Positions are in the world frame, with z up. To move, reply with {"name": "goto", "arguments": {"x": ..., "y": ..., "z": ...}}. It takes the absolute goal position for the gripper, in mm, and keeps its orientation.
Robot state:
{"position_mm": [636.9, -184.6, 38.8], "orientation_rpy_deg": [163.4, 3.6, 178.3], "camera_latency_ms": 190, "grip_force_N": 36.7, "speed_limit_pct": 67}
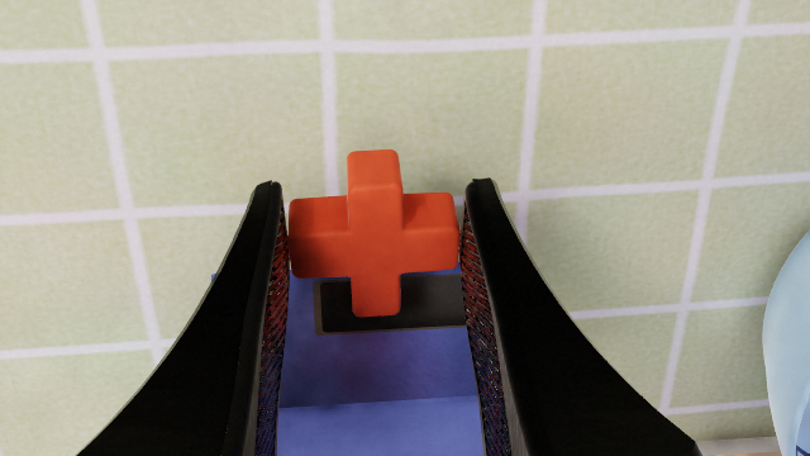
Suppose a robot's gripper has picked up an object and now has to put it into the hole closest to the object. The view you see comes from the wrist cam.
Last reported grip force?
36.7 N
